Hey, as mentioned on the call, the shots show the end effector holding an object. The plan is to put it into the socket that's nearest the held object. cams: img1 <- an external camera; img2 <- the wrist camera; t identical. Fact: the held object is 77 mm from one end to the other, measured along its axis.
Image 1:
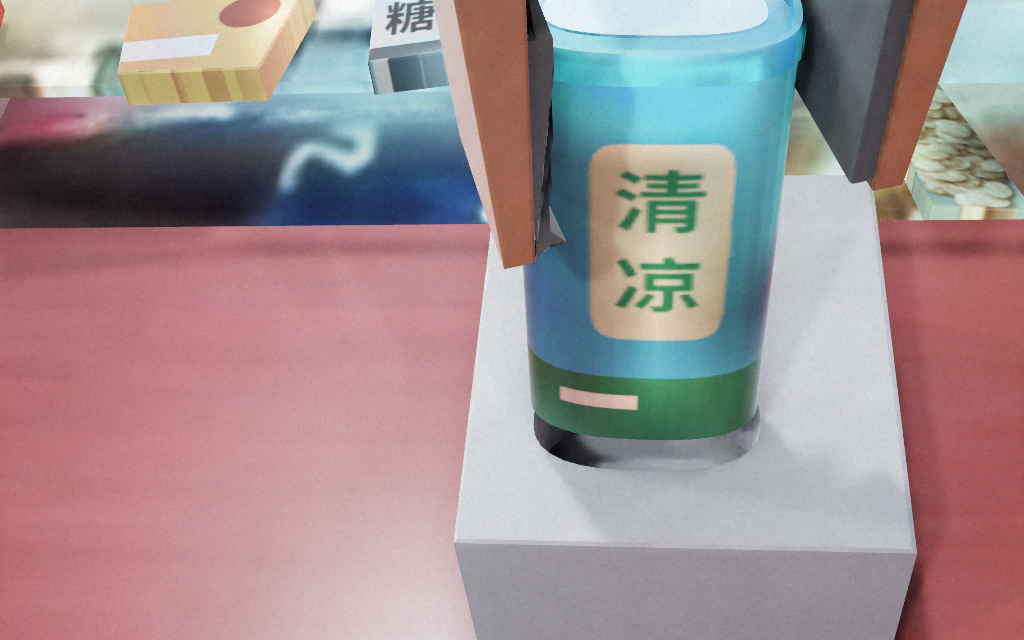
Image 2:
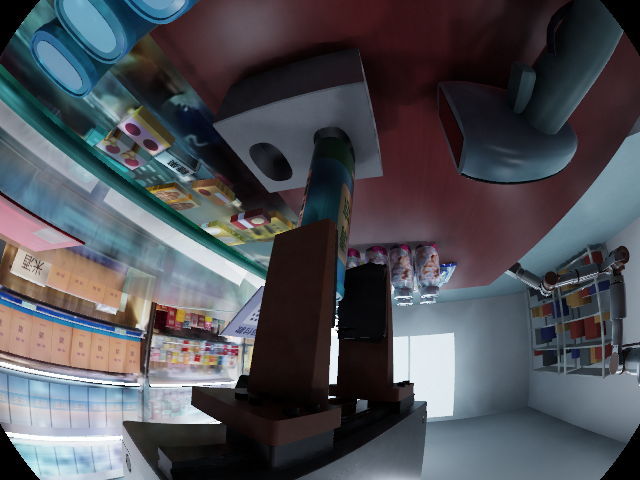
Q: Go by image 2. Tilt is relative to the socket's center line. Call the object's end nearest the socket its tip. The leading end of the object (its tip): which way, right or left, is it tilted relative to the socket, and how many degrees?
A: Right, 6°
